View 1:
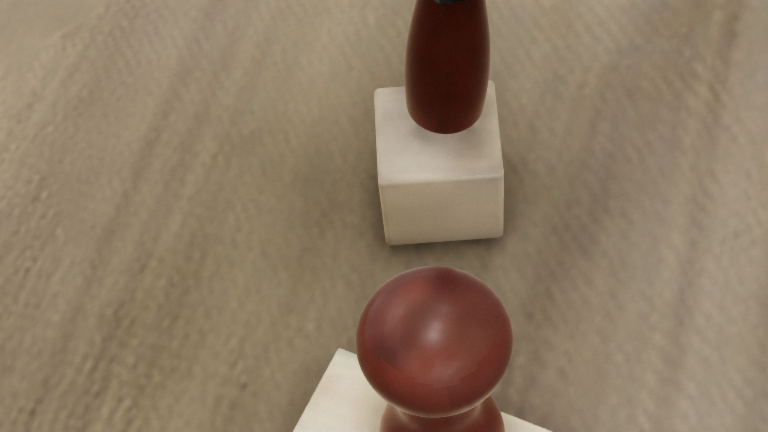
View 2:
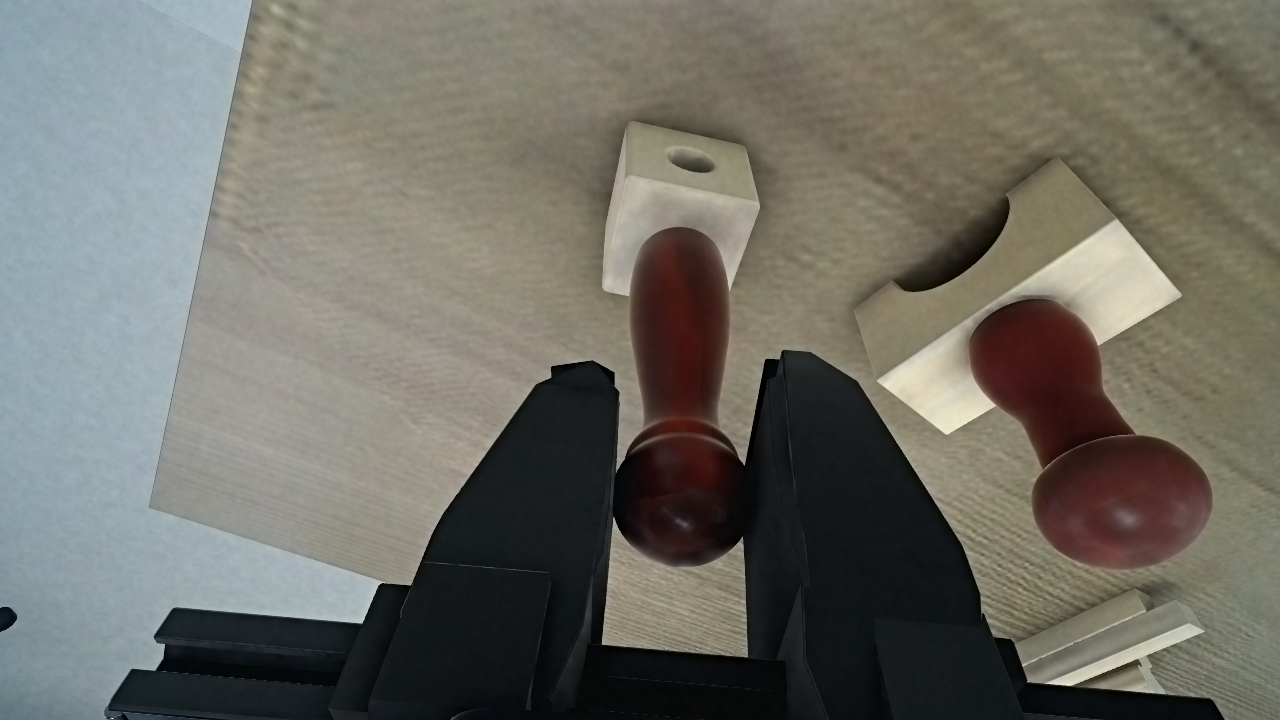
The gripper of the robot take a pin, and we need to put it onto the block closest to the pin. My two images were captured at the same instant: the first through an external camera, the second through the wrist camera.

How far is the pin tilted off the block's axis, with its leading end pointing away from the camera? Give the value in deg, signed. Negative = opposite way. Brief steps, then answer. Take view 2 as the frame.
If it were straight, the pin would be seen about 33° from end-on
It's seen about 29° from end-on
Its back end leans 33 - 29 = 4° nearer to the camera, so its leading end points further from the camera
Answer: 4
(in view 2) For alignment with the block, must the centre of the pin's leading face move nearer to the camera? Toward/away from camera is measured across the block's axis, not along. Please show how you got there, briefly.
View 2: leading end at (678, 264), block at (677, 251)
View 1: leading end at (444, 105), block at (437, 128)
Let g be the gap along the axis, d the offset away from view 2's camera, and s the offset to the right in view 2
s ≈ 0.3 mm
In view 2 it looks 2.6 mm out along the axis: 0.53 g + 0.85 d = 2.6
In view 1 it looks 5.2 mm out along the axis: 0.6 g - 0.21 d - 0.77 s = 5.2
Solving: g = 8.3 mm, d = -2.1 mm
Answer: no
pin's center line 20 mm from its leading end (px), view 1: (448, 48)
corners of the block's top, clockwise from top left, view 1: (373, 86), (494, 76), (504, 173), (377, 182)
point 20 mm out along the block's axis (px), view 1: (433, 75)
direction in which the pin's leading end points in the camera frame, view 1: [0.00, 0.57, 0.82]
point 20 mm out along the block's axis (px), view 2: (677, 307)
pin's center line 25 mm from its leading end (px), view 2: (679, 333)
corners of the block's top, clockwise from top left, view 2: (625, 176), (762, 205), (721, 316), (600, 293)
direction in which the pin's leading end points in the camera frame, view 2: [0.04, -0.60, 0.80]
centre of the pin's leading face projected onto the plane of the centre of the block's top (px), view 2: (678, 243)
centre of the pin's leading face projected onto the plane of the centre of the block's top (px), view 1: (445, 127)
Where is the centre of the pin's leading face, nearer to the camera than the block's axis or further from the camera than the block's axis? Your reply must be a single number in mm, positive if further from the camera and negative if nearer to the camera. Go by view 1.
0.3
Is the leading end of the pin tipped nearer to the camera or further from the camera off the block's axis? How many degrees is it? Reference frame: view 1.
nearer, 1°
